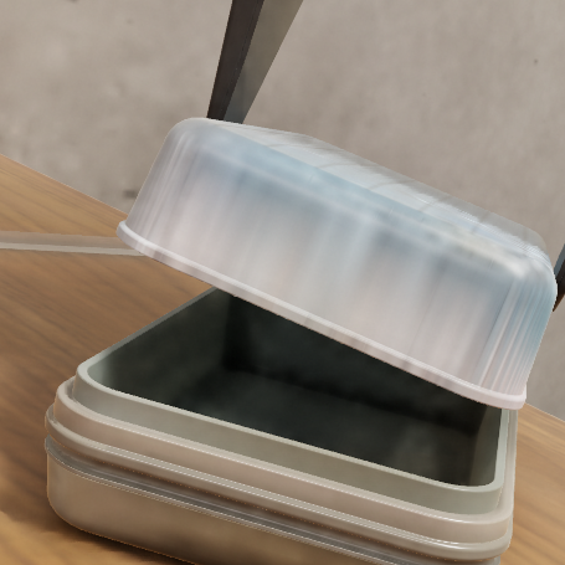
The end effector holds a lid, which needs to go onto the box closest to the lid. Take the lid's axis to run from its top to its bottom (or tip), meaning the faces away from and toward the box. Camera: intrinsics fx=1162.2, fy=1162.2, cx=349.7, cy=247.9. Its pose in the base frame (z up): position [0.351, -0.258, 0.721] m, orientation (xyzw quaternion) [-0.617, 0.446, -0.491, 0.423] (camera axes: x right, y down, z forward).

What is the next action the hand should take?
Swing the lid's top 9 deg left and 2 deg to the near side, pivoting on its bottom. Shift the lid 0.7 mm left and 14.6 mm to the near side. Then push it straight on.
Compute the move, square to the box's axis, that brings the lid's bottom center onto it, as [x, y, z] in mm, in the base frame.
[-14.6, -0.4, 0.0]
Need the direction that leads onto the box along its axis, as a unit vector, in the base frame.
[0.00, 0.00, -1.00]
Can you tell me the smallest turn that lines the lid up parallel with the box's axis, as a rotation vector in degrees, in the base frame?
[-9, -3, 0]
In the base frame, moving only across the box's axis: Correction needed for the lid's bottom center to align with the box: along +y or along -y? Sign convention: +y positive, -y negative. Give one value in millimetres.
-0.4
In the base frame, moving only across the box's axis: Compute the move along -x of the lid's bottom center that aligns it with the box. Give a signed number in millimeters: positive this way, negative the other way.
14.6
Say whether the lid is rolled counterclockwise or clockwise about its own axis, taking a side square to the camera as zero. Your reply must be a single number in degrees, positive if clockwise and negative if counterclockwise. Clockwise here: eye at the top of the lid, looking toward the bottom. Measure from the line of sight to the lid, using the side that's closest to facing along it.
5
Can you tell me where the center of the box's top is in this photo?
(335, 358)
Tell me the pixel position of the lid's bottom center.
(355, 289)
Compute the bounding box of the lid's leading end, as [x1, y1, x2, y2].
[93, 210, 523, 423]
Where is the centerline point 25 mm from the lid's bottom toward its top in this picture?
(399, 183)
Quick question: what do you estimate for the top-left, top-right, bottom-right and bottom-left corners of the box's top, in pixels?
(54, 376), (234, 272), (515, 346), (504, 503)
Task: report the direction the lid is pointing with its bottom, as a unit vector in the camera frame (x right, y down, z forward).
[-0.38, 0.92, 0.12]
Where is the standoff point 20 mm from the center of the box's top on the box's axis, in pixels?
(357, 265)
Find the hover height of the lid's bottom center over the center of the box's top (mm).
12.0 mm
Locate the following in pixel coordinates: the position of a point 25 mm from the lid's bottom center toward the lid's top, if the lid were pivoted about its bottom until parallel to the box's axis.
(382, 177)
